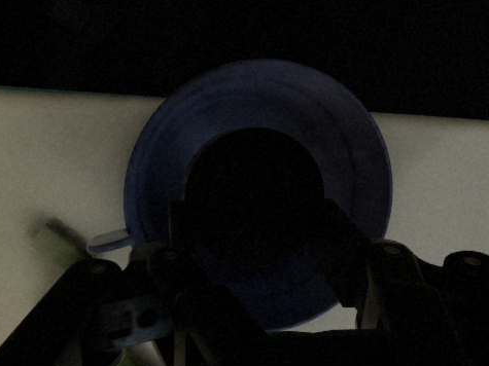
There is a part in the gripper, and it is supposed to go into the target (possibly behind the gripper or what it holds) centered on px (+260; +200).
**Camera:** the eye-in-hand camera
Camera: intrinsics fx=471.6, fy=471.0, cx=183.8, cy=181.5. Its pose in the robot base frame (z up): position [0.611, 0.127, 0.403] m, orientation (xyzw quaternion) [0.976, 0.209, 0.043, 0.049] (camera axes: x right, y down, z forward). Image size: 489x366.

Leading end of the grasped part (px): (246, 192)
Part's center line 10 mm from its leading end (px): (252, 196)
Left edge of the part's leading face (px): (181, 193)
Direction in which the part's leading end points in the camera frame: [-0.07, -0.12, 0.99]
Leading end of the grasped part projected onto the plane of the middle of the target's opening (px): (244, 191)
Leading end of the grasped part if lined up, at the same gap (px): (263, 202)
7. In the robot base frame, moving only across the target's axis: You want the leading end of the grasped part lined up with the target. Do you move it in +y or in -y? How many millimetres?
0.7 mm -y
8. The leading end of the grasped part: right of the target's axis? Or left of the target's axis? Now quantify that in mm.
6.4 mm left
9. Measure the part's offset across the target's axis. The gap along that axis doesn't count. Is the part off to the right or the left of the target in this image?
The left
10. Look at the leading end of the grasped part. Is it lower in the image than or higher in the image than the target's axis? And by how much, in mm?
3.7 mm higher
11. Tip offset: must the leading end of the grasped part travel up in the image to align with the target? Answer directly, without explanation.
No
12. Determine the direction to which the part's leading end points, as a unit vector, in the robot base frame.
[-0.01, 0.01, -1.00]
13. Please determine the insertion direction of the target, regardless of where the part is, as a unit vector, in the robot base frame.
[0.00, 0.00, -1.00]
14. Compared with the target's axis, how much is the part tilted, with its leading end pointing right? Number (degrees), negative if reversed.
-0.7
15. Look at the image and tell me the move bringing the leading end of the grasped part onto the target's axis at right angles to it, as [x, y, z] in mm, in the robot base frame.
[7.4, -0.7, 0.0]
